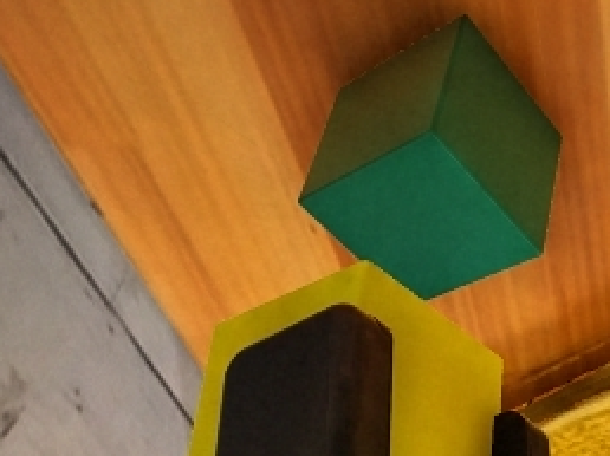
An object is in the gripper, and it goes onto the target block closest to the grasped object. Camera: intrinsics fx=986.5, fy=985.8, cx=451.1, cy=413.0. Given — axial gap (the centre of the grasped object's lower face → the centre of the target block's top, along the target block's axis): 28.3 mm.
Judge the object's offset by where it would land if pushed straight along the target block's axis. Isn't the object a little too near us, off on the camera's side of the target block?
Yes
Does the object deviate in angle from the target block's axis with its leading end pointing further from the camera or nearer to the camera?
nearer
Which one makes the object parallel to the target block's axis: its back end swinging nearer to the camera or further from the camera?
nearer
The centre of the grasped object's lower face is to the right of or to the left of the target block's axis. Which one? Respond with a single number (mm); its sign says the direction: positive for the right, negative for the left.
-4.1
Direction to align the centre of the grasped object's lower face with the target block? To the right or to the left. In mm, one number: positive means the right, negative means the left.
4.1
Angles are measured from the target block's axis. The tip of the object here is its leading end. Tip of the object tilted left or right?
Left
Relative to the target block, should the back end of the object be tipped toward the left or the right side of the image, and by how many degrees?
Toward the left side, 7 degrees
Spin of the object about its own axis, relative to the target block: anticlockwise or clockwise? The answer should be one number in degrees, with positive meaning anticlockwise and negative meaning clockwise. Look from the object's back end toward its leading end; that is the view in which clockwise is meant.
-1
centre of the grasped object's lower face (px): [360, 340]
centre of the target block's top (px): [419, 230]
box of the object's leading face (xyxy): [212, 255, 505, 405]
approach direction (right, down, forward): [0.17, -0.82, 0.54]
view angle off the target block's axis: 47 deg
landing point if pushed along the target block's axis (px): [401, 199]
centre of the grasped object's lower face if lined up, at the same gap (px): [382, 369]
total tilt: 9 deg
